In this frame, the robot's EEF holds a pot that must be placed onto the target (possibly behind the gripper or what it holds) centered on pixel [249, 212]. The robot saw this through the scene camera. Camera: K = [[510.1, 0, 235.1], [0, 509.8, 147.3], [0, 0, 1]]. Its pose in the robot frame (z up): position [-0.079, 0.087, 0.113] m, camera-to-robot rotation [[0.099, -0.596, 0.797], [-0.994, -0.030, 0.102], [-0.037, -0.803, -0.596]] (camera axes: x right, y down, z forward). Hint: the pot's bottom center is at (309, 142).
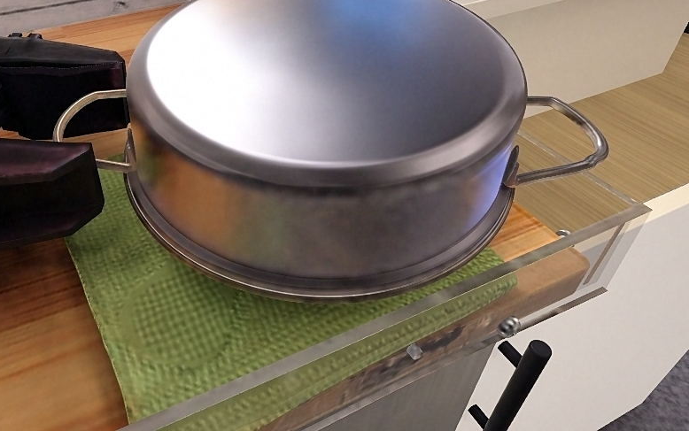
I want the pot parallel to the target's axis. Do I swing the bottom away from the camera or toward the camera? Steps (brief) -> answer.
Bottom at (309, 142)
20 mm back along its center line: (313, 80)
If it were straight, that would be at (313, 76)
The difference has a component of 3.7 px toward the camera
At about 2.02 px/mm, that's 3.7 / 2.02 = 1.8 mm
Its top leans asin(1.8 / 20) = 5° that way, so its bottom points away from the camera
Final answer: toward
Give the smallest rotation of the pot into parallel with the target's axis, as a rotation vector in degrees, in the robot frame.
[0, 5, 0]
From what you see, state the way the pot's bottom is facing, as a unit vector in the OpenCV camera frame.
[0.05, 0.74, 0.67]
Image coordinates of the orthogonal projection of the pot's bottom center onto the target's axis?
(247, 141)
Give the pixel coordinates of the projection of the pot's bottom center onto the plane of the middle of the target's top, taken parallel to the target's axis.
(305, 213)
